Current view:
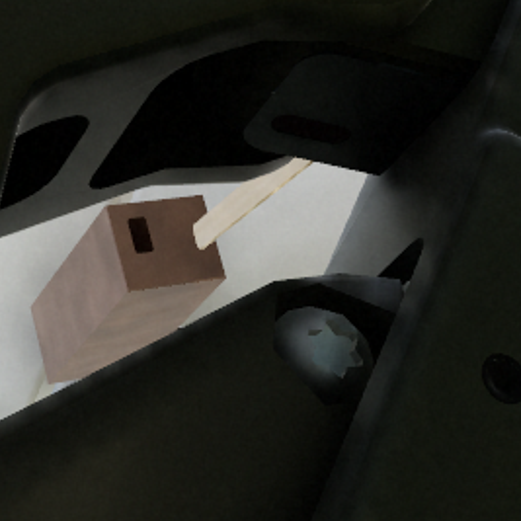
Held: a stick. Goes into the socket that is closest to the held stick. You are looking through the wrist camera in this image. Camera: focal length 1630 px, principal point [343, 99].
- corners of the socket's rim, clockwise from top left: [126, 218], [145, 216], [154, 251], [136, 253]
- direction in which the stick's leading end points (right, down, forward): [-0.37, 0.31, 0.88]
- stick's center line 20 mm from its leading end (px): [232, 209]
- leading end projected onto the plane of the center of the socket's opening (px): [163, 276]
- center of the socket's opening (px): [140, 235]
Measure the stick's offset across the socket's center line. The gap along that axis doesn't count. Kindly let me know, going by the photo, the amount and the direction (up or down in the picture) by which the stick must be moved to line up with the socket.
Up, 7.6 mm
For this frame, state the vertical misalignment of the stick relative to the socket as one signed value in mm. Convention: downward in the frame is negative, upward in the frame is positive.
-7.6 mm
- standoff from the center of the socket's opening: 18.8 mm
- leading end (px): [198, 237]
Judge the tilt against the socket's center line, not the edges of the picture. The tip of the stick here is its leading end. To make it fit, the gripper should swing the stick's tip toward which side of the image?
Left
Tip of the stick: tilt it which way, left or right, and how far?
2.6° to the left
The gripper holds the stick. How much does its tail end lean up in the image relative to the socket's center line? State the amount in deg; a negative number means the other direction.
-10.2
